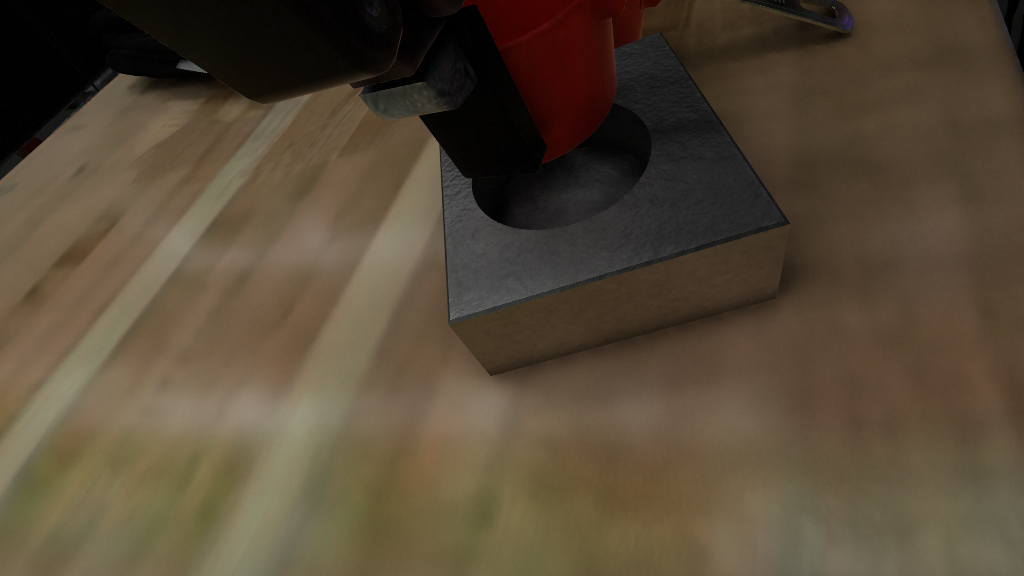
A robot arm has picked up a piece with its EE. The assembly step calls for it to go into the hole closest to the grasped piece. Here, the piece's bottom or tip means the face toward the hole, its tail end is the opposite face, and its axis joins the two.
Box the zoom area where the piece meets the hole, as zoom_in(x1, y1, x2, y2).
zoom_in(410, 0, 740, 330)
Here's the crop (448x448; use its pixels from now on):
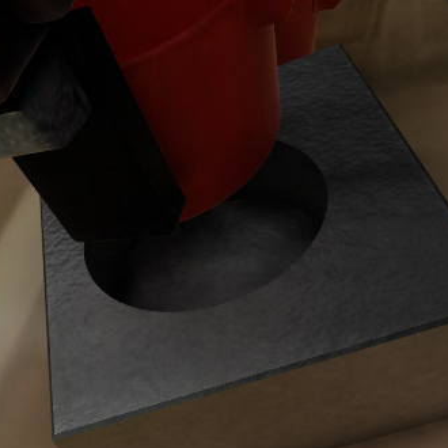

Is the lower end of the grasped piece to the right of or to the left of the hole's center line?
Left

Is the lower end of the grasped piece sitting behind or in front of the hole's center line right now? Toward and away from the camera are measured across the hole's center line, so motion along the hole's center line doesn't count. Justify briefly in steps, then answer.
Bottom at (159, 146), hole at (199, 216)
Gap along the axis ≈ 12.3 mm
Pushed straight in, it lands at (174, 192)
Its miss has a component of 30.5 px away from the viewer
Scale that way ≈ 2.88 px/mm
Offset = 30.5 / 2.88 = 10.6 mm
So: Behind

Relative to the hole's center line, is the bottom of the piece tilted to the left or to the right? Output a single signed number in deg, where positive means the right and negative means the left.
-1

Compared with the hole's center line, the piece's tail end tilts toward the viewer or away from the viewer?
Toward

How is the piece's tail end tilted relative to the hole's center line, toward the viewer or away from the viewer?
Toward
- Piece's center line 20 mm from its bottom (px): (131, 59)
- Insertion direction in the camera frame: [0.31, 0.56, 0.77]
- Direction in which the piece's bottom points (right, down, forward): [0.28, 0.50, 0.82]
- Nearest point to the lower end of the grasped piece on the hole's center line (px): (184, 169)
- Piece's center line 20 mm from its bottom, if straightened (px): (128, 56)
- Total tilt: 5 deg
